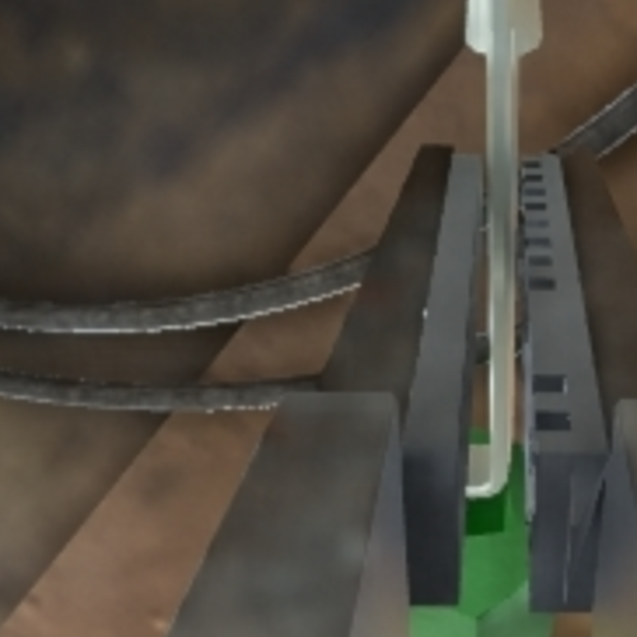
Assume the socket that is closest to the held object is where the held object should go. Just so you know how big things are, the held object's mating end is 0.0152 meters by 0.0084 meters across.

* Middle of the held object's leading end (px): (456, 474)
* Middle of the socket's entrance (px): (461, 510)
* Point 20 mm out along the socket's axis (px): (460, 445)
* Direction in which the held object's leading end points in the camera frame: [0.00, 0.68, 0.73]
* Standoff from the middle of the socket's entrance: 17.3 mm
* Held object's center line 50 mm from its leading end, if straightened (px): (448, 211)
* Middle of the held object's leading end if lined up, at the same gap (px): (460, 455)
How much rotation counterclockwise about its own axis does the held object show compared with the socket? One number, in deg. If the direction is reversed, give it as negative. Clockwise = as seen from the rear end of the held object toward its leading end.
-15
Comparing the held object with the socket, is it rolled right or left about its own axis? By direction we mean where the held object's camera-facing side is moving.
Left
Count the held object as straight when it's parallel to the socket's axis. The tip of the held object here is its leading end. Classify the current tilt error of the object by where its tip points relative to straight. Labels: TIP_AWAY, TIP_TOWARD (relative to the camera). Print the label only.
TIP_TOWARD
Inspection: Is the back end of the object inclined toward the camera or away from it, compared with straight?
The back end is inclined 8° away from the camera.
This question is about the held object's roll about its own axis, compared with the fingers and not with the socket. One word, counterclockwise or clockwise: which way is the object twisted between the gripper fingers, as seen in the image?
clockwise
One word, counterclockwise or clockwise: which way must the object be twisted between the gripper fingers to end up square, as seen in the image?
counterclockwise
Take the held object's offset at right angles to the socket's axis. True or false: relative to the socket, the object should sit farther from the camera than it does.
True
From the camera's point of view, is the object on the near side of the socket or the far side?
The near side.
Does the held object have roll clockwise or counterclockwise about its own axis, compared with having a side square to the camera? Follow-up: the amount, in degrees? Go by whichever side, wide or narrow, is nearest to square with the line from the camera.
Clockwise, 10 degrees
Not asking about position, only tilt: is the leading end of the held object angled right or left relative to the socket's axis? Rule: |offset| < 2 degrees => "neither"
neither
